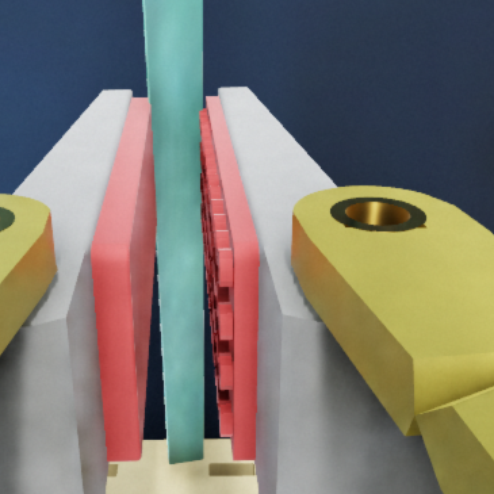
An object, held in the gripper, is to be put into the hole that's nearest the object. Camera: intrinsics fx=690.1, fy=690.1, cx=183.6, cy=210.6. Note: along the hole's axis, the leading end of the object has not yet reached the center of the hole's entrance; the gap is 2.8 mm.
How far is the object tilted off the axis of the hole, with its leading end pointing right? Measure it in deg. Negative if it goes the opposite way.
-1

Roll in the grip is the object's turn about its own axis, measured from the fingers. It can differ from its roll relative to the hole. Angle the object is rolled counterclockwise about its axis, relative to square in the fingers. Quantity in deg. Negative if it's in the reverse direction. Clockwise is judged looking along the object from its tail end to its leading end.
8

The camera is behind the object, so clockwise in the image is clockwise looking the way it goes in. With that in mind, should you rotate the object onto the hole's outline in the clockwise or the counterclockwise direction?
Rotate it in the clockwise direction.

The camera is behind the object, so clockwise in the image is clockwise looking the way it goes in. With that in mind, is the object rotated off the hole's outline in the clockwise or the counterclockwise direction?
It's rotated off in the counterclockwise direction.

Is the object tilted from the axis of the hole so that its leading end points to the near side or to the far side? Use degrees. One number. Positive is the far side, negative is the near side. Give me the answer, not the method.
15

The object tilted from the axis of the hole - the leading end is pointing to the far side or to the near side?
far side
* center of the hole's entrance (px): (231, 469)
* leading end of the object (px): (185, 459)
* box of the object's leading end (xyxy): [167, 453, 204, 465]
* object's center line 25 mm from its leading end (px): (183, 387)
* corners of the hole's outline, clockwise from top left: (208, 463), (254, 463), (255, 475), (208, 476)
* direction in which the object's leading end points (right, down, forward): [0.02, 0.80, 0.60]
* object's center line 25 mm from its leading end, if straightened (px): (182, 366)
